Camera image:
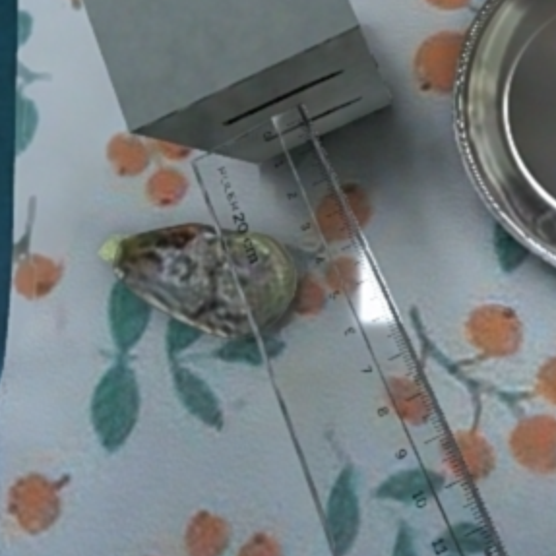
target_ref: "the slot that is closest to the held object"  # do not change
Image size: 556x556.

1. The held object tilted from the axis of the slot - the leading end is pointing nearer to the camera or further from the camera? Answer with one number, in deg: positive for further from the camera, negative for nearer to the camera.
12
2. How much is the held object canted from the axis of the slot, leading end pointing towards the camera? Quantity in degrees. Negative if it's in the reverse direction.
-12
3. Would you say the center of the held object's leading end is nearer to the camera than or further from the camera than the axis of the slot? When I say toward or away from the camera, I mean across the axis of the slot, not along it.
nearer
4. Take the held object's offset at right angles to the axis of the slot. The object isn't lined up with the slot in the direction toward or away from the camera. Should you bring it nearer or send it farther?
Farther
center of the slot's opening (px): (282, 97)
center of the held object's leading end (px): (245, 131)
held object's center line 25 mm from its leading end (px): (275, 205)
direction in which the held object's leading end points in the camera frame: [-0.40, -0.83, 0.38]
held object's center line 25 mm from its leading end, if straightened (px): (276, 209)
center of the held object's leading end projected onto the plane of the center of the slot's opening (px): (237, 110)
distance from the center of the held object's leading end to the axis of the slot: 15 mm
